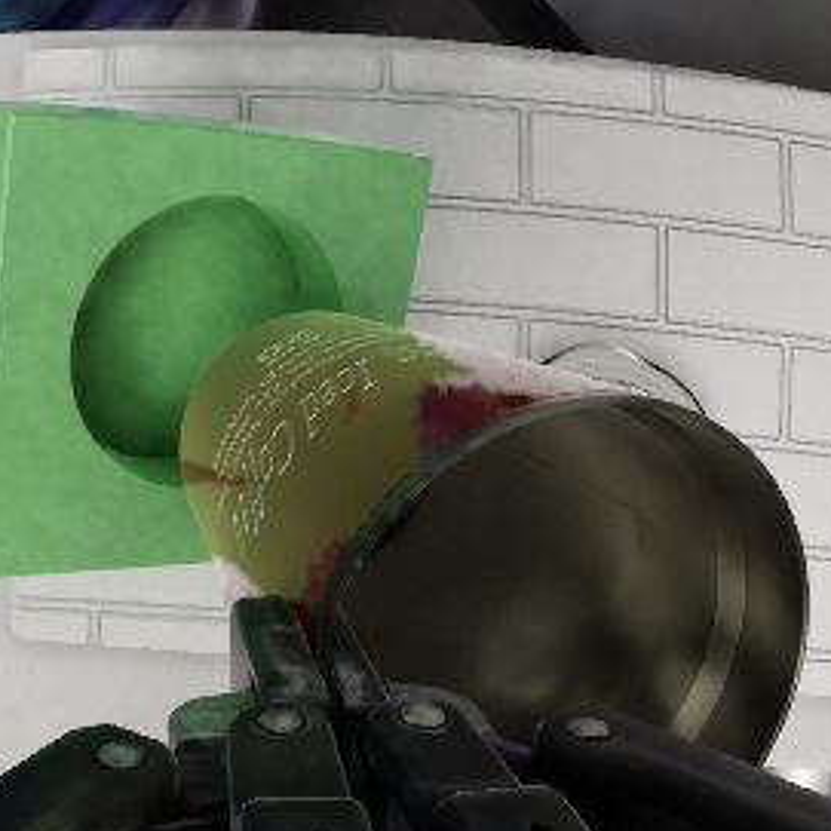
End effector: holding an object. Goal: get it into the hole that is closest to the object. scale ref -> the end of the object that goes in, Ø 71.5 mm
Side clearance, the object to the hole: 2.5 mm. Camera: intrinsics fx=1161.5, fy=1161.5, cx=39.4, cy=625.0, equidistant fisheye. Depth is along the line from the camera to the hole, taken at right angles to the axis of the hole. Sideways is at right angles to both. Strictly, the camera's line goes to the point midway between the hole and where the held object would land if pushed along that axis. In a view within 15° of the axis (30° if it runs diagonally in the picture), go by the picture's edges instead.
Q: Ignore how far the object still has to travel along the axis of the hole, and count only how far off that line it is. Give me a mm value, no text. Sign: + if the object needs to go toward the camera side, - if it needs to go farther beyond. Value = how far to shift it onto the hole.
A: 30.6
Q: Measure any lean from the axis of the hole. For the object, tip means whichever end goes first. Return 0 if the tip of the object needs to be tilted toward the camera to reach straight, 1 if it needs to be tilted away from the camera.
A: 0
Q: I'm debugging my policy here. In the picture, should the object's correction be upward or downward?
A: Upward
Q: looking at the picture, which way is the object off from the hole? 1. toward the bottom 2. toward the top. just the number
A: 1
